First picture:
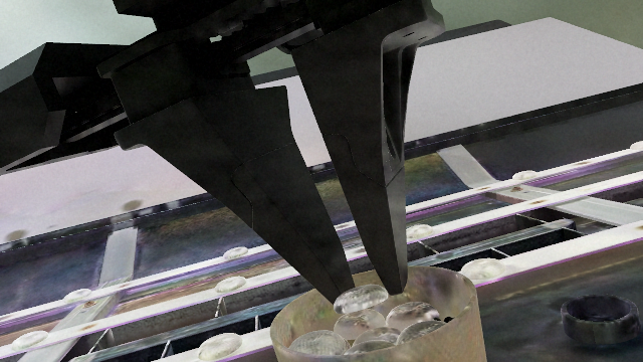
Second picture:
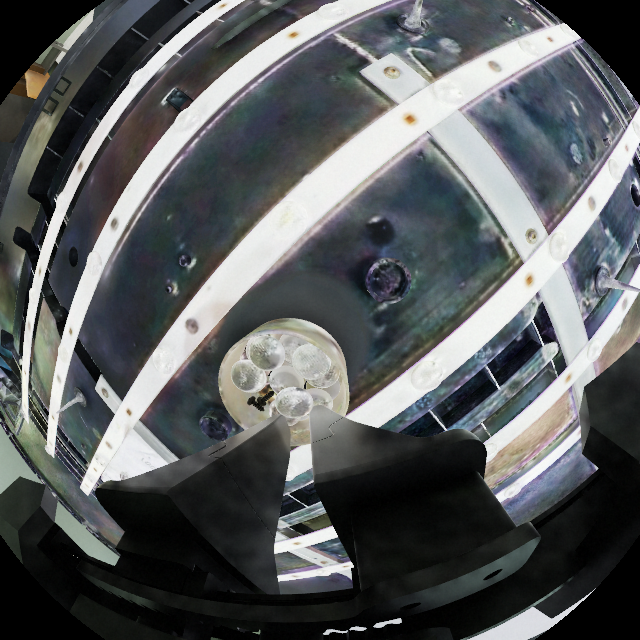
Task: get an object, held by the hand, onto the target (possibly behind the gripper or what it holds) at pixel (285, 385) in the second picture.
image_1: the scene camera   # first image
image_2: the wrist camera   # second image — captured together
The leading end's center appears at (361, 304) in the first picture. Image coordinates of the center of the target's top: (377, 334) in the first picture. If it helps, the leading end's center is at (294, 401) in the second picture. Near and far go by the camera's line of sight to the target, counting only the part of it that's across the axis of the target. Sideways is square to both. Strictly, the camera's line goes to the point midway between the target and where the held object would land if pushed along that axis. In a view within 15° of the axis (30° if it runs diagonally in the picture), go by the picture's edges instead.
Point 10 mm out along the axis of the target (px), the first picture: (368, 299)
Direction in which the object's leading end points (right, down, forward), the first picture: [0.29, 0.95, -0.07]
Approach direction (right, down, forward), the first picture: [0.23, 0.96, 0.12]
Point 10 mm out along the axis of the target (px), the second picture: (279, 397)
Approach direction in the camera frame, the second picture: [0.09, -0.26, 0.96]
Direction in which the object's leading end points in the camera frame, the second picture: [-0.07, -0.37, 0.93]
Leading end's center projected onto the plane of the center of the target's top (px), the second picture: (296, 393)
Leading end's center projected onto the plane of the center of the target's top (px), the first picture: (367, 327)
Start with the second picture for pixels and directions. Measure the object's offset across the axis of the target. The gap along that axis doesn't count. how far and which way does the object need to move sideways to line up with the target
5.9 mm left
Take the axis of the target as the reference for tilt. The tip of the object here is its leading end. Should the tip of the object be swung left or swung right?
It should be swung right.
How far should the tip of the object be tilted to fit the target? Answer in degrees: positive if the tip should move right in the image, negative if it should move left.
+11°
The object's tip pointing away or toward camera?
toward
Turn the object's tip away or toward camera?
away
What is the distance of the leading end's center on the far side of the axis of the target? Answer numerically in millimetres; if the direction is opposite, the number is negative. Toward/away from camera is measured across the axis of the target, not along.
1.4
